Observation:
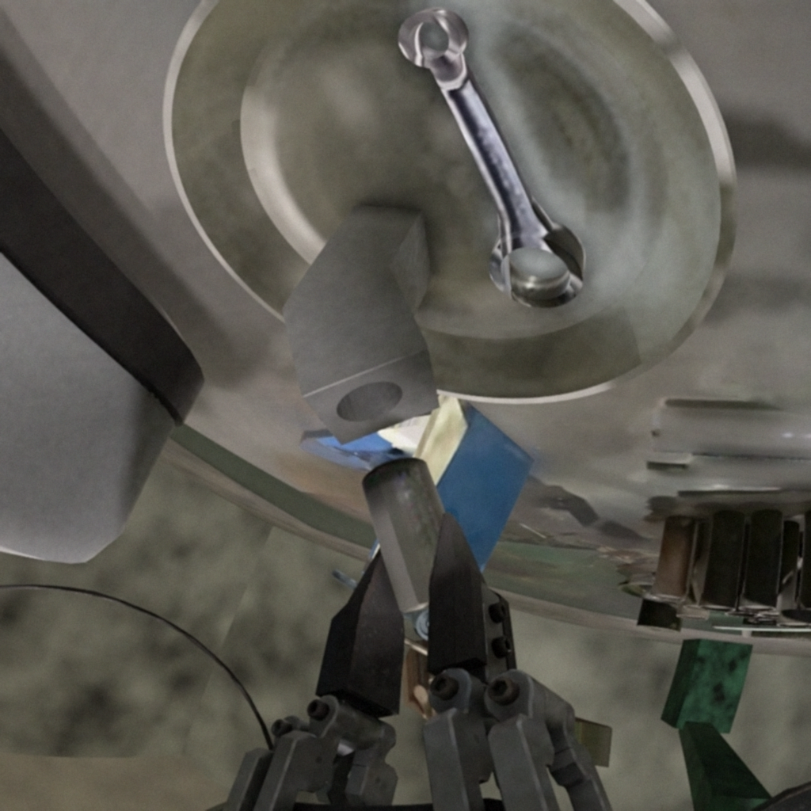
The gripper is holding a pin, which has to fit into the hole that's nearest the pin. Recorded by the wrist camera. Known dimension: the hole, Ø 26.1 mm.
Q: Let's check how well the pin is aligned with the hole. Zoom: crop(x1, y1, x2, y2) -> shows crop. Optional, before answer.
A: crop(260, 330, 540, 610)
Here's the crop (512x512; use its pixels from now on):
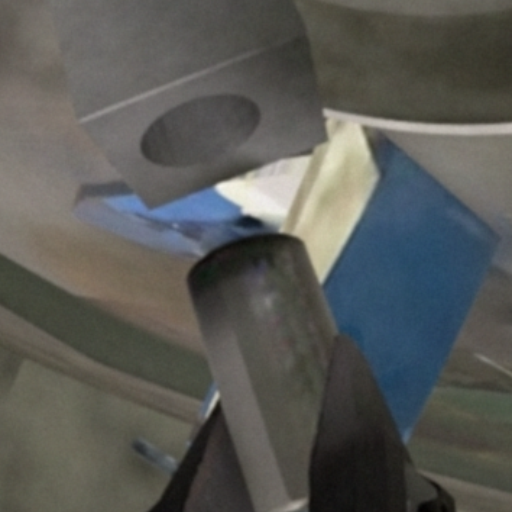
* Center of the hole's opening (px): (201, 132)
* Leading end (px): (245, 262)
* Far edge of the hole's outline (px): (210, 160)
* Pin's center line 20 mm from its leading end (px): (277, 357)
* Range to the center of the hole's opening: 16.0 cm
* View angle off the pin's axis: 66°
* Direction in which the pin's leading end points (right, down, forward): [-0.30, -0.79, 0.54]
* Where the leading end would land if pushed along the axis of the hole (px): (199, 132)

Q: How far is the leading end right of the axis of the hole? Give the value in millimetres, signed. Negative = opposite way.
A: -0.3

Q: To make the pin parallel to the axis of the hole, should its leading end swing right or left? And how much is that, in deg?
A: 1° left

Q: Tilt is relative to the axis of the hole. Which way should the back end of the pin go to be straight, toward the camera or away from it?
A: Away from the camera, by 4°.

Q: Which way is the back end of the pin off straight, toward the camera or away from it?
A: Toward the camera, by 4°.
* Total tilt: 4°
